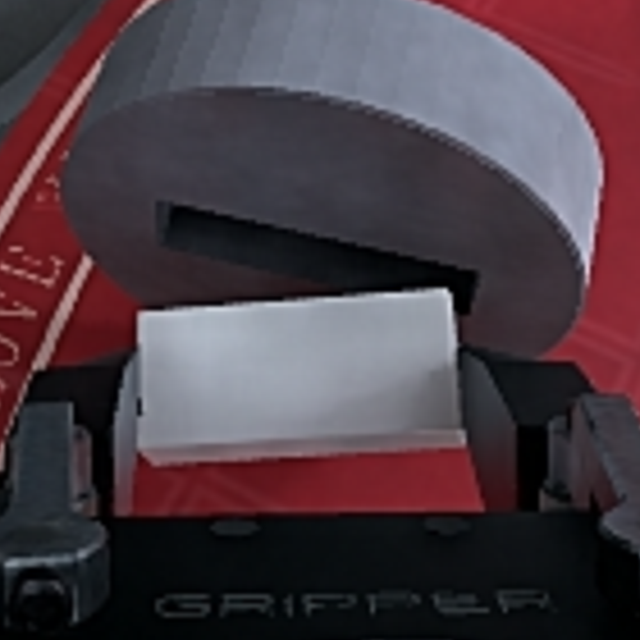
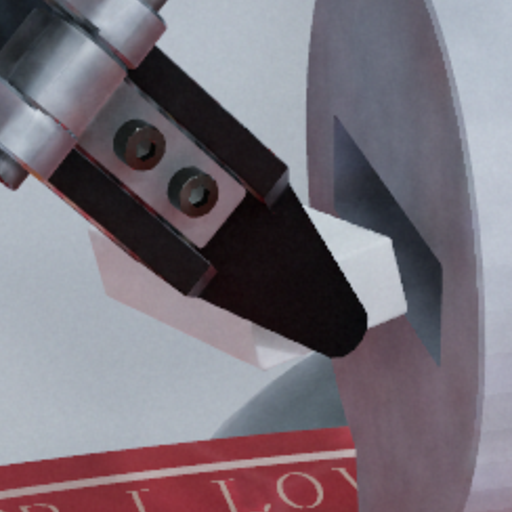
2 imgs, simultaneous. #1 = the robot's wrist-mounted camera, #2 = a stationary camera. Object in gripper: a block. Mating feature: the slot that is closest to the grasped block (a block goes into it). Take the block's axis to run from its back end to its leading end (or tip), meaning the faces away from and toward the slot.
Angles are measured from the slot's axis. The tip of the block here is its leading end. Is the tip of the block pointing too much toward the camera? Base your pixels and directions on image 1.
Yes
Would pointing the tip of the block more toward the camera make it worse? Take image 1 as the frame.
Yes
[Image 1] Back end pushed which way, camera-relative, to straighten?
Toward the camera.
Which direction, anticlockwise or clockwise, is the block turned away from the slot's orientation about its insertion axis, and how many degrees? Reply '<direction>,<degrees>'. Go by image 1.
anticlockwise,10
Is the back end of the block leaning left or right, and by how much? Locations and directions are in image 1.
Right, 16°
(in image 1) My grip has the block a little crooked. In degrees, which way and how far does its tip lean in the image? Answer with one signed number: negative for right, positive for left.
16°
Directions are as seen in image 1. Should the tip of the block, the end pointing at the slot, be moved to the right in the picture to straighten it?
Yes
